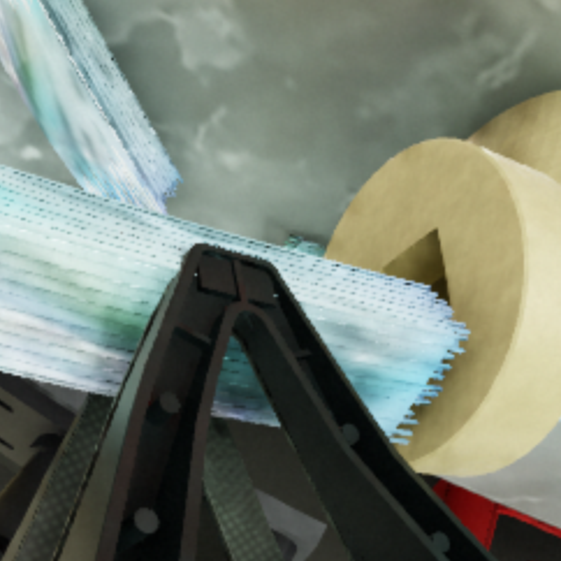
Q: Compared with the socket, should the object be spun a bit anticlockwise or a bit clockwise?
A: clockwise

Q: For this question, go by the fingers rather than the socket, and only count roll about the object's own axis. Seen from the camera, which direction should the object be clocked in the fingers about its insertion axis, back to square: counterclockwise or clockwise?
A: clockwise

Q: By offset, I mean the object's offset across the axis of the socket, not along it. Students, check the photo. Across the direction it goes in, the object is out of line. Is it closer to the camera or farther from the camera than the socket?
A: Closer

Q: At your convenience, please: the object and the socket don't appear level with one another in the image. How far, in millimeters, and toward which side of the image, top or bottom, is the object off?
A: Toward the bottom, 12 mm

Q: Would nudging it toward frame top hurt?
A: No
